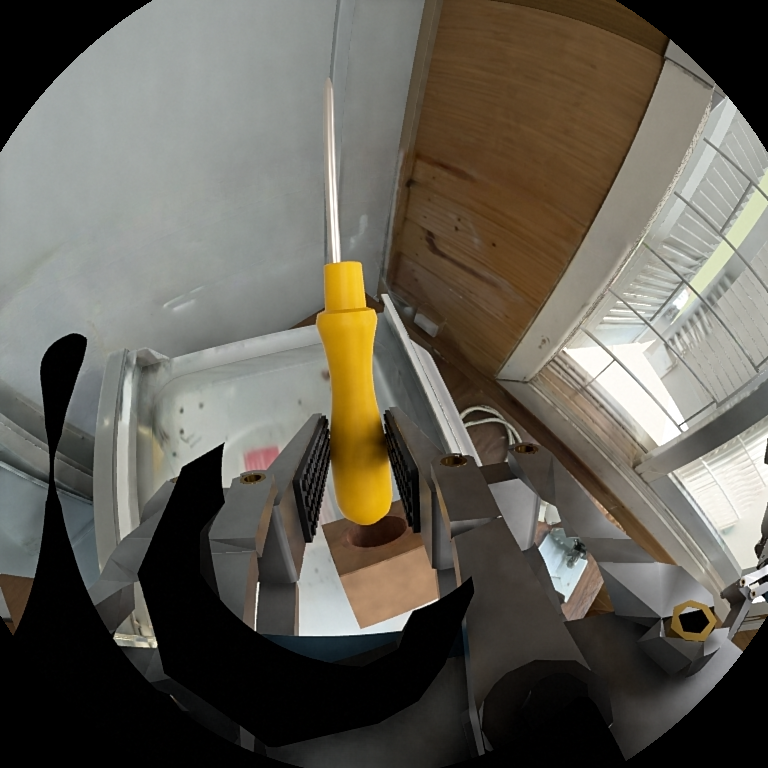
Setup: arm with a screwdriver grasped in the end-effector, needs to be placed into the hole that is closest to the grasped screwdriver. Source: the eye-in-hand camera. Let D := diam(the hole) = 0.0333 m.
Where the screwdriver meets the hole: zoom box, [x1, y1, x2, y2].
[190, 310, 480, 600]
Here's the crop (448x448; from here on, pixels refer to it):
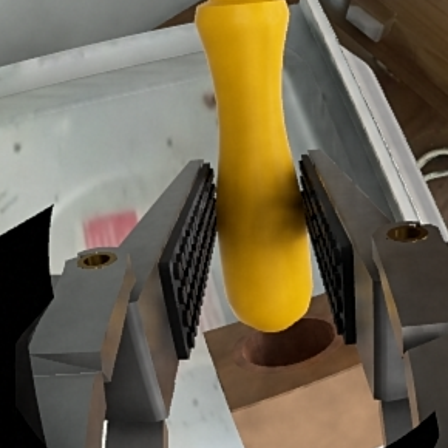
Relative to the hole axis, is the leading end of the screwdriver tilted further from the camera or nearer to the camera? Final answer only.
Further
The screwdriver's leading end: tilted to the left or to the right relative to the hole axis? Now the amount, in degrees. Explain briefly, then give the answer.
Leading end at [272, 318]
50 mm back along its center line: [255, 187]
If it were straight, that would be at [235, 178]
The difference has a component of 17.4 px to the right
At about 3.29 px/mm, that's 17.4 / 3.29 = 5.3 mm
Its tail end leans asin(5.3 / 50) = 6° that way, so its leading end points to the left
Answer: 6° left
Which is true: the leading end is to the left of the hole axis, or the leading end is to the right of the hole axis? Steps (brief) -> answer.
Leading end at [272, 318], hole at [288, 340]
Gap along the axis ≈ 11.0 mm
Pushed straight in, it lands at [280, 345]
Its miss has a component of 8.8 px to the left
Scale that way ≈ 2.88 px/mm
Offset = 8.8 / 2.88 = 3.1 mm
Answer: Left
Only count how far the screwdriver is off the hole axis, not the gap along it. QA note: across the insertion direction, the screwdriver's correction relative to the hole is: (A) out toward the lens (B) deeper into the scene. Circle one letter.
B
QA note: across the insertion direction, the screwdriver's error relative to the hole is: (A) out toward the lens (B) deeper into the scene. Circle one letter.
A
